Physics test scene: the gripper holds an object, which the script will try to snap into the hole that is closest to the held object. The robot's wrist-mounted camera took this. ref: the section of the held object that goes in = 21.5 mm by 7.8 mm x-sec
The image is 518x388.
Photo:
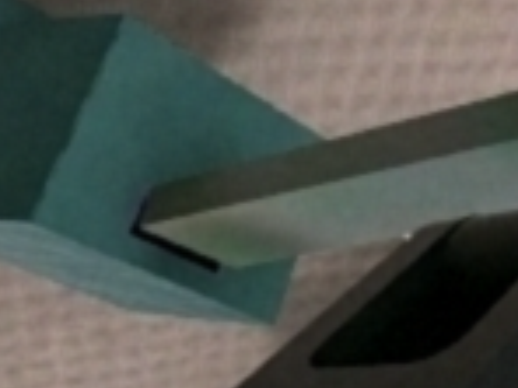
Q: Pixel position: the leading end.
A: (194, 227)
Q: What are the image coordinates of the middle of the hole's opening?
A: (183, 232)
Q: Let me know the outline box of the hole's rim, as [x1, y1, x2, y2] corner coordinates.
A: [128, 188, 232, 273]
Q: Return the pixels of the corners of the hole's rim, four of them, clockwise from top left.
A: (148, 188), (232, 230), (216, 273), (128, 234)
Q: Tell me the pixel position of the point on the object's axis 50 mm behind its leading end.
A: (378, 186)
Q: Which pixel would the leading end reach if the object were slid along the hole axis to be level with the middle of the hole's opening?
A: (185, 227)
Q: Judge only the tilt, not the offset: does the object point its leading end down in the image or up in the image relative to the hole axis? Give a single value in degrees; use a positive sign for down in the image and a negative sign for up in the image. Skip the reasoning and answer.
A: 9
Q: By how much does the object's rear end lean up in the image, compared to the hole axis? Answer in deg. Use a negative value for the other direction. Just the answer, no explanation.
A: 9
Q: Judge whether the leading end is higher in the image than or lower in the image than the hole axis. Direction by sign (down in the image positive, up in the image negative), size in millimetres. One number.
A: -1
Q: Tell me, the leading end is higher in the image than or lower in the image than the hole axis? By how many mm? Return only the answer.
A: higher, 1 mm
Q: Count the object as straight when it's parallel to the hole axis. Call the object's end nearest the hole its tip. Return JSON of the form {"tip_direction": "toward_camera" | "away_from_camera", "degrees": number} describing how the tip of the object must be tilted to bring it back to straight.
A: {"tip_direction": "toward_camera", "degrees": 8}
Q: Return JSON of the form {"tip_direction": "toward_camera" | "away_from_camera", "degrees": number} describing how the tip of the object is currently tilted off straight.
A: {"tip_direction": "away_from_camera", "degrees": 8}
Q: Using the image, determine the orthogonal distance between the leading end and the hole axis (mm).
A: 1 mm
